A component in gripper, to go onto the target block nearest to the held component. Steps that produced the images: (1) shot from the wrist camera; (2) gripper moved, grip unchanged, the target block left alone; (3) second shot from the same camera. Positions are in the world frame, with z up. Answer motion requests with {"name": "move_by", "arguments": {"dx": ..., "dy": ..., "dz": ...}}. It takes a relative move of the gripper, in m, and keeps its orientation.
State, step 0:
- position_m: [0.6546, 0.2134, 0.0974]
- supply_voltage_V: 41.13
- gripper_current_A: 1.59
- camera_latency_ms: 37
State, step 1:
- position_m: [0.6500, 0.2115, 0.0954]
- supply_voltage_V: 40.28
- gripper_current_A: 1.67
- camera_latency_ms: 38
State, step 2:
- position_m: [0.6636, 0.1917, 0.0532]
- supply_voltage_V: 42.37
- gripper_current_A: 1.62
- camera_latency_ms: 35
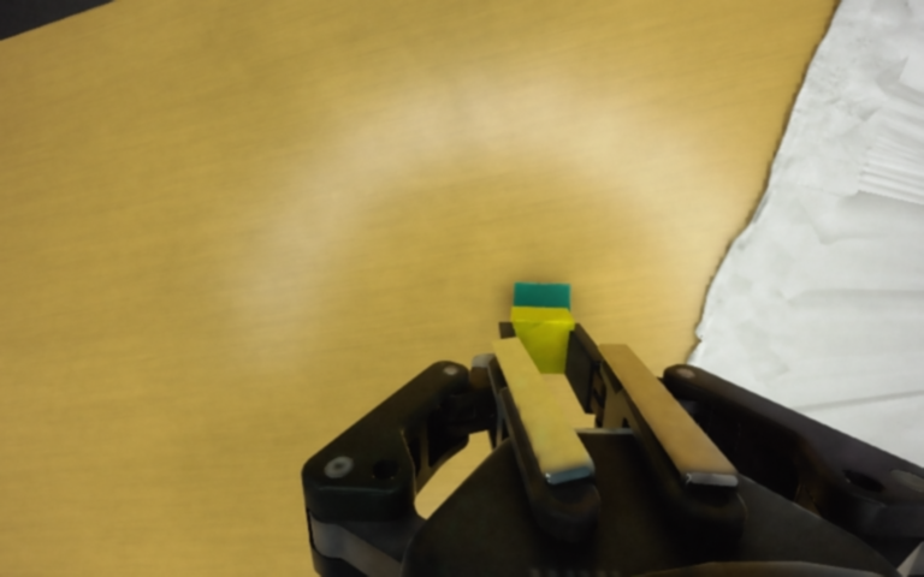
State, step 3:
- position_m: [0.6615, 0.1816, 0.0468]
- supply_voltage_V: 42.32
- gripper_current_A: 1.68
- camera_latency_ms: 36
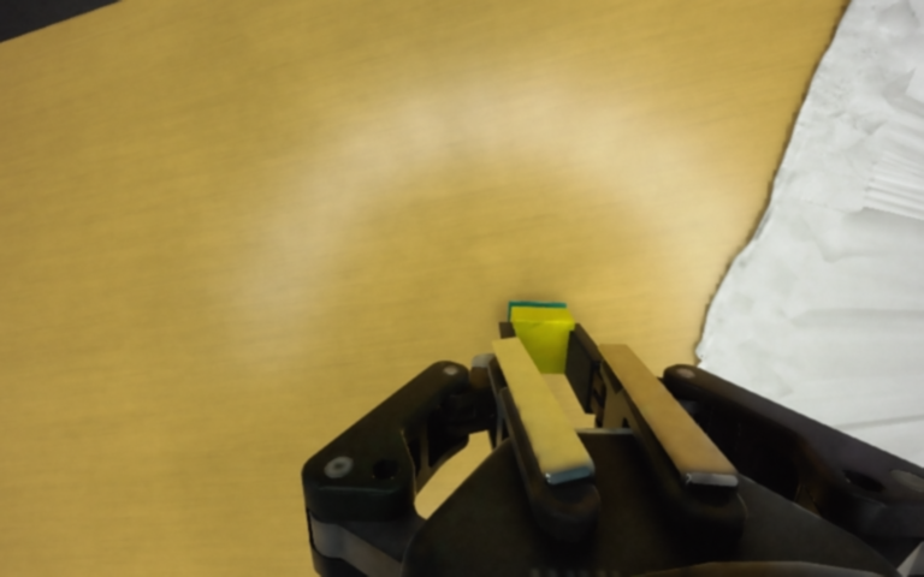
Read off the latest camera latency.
36 ms
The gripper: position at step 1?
[0.6500, 0.2115, 0.0954]
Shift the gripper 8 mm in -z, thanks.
{"name": "move_by", "arguments": {"dx": 0.0000, "dy": 0.0000, "dz": -0.0080}}
